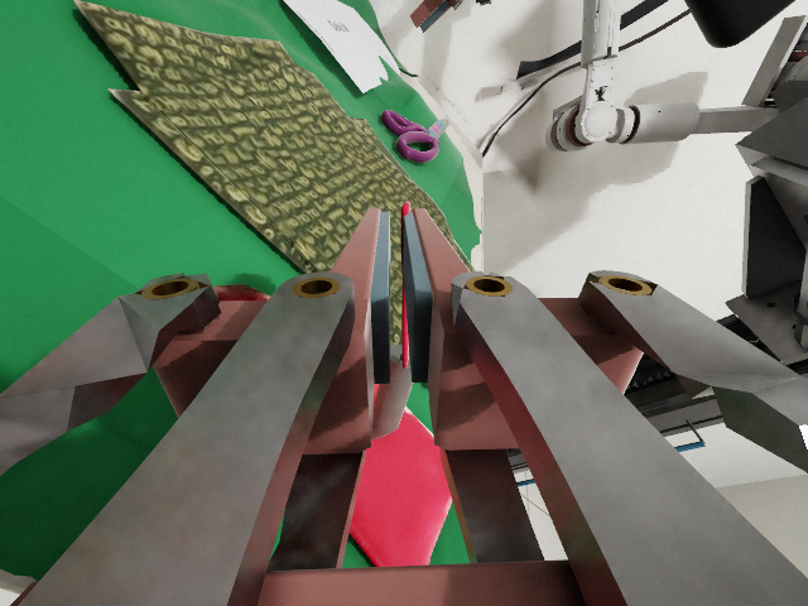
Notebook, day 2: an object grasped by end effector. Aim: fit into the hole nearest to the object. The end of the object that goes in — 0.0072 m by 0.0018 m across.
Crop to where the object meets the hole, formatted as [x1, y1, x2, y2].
[360, 290, 490, 420]
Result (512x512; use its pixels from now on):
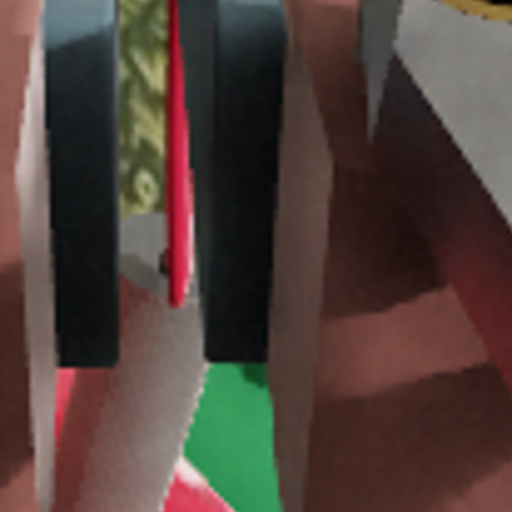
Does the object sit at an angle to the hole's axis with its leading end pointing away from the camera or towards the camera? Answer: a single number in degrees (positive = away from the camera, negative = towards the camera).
-4
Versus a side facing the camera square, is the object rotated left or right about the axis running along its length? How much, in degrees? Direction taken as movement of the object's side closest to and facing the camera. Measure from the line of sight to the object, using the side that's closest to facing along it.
Can't tell exactly from this view: somewhere between 35° left and 6° left. I'd look again from closer, or from another side.
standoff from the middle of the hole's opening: 1.7 mm
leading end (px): (180, 292)
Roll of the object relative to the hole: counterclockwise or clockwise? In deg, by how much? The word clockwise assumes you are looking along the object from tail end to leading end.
Can't tell exactly from this view: probably between 13° clockwise and 15° counterclockwise. A closer look or another angle would help.
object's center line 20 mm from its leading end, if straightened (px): (227, 132)
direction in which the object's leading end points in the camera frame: [0.00, 0.91, 0.41]
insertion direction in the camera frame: [-0.22, 0.85, 0.48]
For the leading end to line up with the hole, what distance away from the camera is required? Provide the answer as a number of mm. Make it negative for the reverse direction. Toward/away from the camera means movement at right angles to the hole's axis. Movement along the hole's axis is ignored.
7.9
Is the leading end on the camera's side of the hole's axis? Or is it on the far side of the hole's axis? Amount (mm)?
camera's side, 7.9 mm
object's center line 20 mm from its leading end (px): (181, 117)
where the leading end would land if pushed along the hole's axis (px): (176, 304)
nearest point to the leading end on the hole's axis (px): (177, 242)
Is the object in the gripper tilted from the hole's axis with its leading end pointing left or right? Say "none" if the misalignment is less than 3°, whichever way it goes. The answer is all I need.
right
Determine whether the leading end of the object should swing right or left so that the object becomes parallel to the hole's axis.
left
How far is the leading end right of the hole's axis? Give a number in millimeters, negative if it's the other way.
1.8
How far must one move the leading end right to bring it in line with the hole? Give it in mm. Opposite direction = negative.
-1.8
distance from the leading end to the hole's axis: 8.1 mm
